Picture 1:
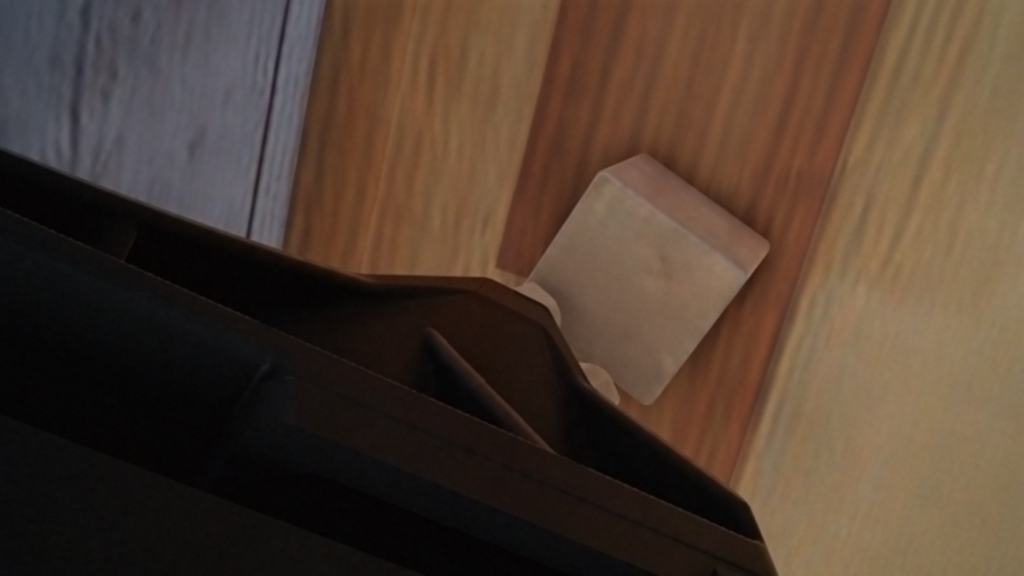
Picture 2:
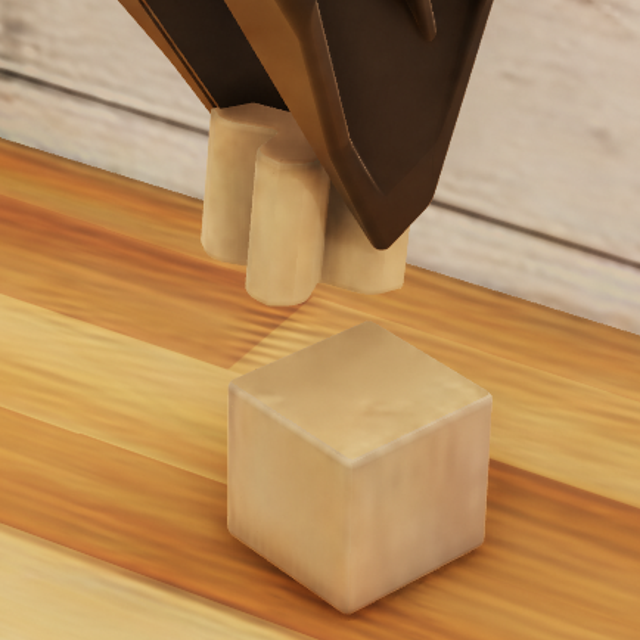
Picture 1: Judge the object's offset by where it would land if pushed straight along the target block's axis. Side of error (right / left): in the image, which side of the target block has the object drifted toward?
Left
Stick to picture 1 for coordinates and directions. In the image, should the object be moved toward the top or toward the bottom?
Top
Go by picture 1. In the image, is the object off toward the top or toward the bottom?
Bottom
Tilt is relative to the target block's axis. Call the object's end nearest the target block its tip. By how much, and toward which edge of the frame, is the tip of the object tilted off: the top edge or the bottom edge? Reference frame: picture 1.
2.4° toward the bottom edge
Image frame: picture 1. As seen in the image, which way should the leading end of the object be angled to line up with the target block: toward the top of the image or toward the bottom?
top
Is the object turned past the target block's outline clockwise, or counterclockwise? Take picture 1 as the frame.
clockwise
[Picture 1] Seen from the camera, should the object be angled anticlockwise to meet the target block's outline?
Yes
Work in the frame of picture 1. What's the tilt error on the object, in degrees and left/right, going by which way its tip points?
5.9° right
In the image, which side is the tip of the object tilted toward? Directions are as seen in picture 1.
Right
